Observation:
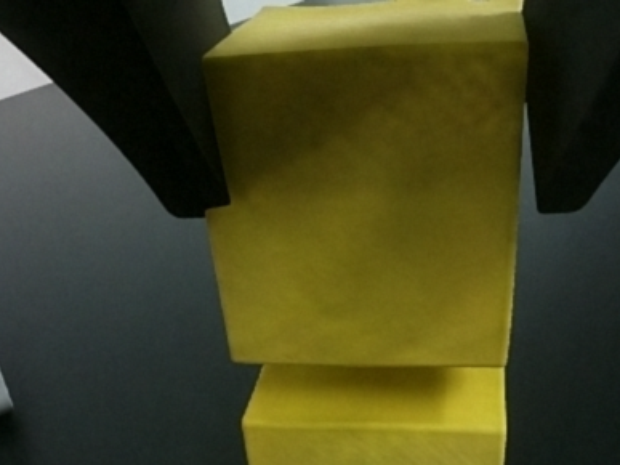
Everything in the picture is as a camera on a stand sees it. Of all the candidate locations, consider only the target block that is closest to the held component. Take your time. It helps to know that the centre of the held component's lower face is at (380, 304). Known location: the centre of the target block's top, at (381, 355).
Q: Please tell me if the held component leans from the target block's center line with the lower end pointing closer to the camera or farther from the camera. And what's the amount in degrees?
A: 0 deg
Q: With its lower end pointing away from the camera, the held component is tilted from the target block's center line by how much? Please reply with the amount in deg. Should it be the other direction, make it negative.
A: 0
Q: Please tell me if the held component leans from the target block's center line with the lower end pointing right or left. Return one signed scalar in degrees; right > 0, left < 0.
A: 0
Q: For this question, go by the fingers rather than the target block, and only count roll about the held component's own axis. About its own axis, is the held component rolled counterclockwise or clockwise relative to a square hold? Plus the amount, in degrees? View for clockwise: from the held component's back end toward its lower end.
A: clockwise, 7 deg
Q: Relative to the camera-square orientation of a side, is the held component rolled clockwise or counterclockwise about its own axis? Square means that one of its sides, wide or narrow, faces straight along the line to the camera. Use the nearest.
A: clockwise
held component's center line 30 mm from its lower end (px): (372, 63)
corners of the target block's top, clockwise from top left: (287, 300), (501, 301), (505, 428), (236, 419)
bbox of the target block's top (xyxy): [236, 300, 505, 428]
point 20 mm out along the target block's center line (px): (376, 218)
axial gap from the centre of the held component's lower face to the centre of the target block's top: 8 mm
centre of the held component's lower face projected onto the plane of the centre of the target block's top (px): (381, 356)
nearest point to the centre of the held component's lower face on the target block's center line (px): (379, 303)
